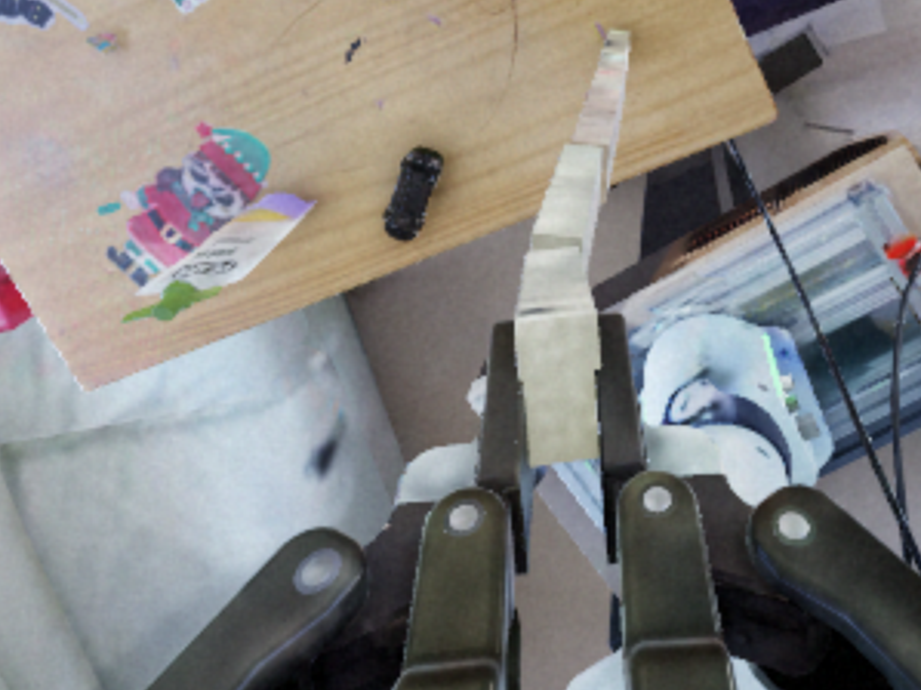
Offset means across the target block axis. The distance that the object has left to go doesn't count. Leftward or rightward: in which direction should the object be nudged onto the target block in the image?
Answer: Leftward

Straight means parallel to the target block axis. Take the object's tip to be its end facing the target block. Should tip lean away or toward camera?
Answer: toward

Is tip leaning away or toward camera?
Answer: away

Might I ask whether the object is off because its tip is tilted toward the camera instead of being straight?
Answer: No

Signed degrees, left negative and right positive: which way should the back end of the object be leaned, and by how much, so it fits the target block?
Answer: -4°

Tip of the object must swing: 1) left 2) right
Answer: 2

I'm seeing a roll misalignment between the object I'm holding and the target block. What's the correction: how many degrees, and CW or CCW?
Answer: 8° CW

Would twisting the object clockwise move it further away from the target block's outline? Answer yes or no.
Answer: No

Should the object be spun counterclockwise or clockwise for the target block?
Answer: Clockwise
